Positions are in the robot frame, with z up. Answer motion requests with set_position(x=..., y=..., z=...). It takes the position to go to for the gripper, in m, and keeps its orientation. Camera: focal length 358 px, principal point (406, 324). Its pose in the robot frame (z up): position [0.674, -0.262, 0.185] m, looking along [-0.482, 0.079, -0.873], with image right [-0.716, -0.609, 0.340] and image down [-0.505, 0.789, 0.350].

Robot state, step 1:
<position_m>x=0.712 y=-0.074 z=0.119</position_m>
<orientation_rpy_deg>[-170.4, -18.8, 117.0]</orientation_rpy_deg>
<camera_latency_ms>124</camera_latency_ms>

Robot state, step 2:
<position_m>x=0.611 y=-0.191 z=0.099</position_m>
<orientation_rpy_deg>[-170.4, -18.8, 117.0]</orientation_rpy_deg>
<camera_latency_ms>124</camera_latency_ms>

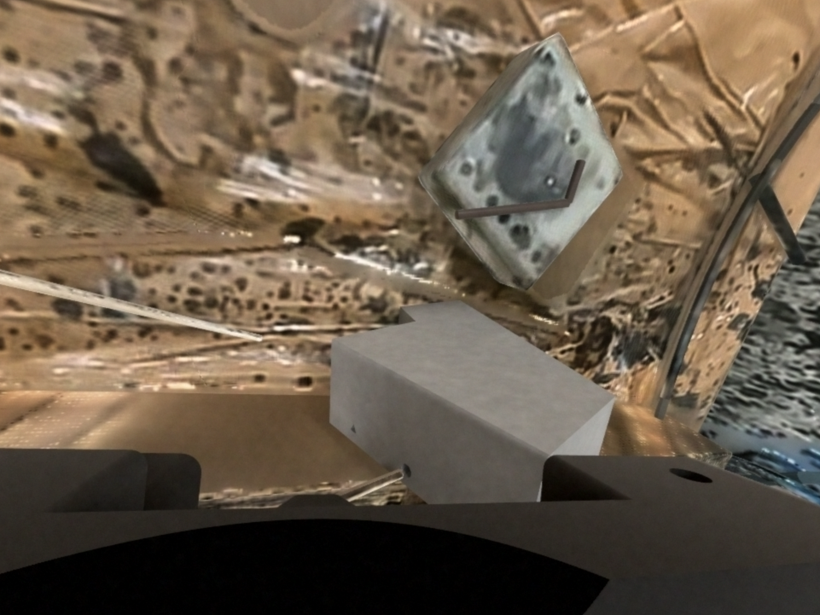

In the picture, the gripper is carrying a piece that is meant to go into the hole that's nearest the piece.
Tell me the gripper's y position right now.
-0.191
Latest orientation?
[-170.4, -18.8, 117.0]
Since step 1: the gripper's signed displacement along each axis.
x=-0.101 y=-0.117 z=-0.020
